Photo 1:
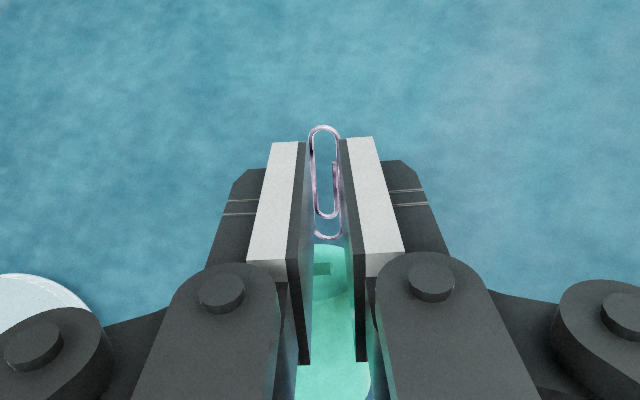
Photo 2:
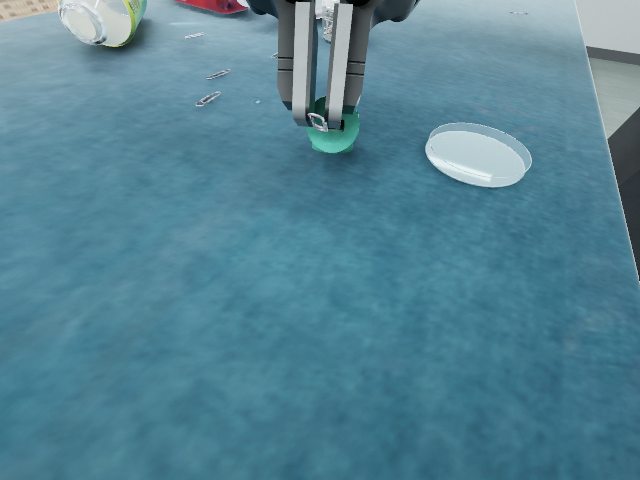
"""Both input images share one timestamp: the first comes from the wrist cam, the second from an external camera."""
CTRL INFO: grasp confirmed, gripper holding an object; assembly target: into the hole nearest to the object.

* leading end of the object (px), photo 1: (328, 240)
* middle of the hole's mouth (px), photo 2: (332, 125)
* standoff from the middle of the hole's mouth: 6.3 mm
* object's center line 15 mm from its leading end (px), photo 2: (318, 123)
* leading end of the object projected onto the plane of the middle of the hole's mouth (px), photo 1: (330, 263)
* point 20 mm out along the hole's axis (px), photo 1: (299, 188)
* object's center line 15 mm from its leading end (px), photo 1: (324, 185)
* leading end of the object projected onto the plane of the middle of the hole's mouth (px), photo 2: (321, 128)

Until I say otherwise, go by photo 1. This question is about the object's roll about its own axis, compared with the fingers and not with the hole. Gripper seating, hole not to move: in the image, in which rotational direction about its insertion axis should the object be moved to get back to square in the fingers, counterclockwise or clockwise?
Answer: Counterclockwise

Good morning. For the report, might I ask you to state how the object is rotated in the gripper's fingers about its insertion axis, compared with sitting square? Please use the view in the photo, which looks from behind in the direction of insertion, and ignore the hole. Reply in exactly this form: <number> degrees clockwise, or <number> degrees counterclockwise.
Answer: 12 degrees clockwise
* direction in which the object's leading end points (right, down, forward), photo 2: [0.06, -0.24, 0.97]

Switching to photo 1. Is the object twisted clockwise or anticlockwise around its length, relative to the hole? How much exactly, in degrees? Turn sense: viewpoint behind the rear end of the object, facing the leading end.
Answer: 13 deg clockwise

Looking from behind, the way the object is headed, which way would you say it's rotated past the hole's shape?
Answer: Clockwise.
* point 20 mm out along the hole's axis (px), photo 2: (331, 127)
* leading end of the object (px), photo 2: (320, 129)

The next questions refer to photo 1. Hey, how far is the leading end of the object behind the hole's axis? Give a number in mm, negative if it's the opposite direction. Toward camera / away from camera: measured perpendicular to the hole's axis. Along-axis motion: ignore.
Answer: +1.8

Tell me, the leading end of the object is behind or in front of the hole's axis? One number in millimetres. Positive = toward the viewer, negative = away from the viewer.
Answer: -1.8

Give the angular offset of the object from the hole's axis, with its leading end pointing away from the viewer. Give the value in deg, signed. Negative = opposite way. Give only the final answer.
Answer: +13

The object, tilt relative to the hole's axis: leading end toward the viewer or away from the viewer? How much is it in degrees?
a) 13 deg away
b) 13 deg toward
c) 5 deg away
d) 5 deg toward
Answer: a
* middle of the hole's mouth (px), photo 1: (307, 269)

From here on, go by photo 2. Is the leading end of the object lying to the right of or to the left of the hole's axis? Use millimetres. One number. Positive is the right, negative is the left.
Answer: -5.6

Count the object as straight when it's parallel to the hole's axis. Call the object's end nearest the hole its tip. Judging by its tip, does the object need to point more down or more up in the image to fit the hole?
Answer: up

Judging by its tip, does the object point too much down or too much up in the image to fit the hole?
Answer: down
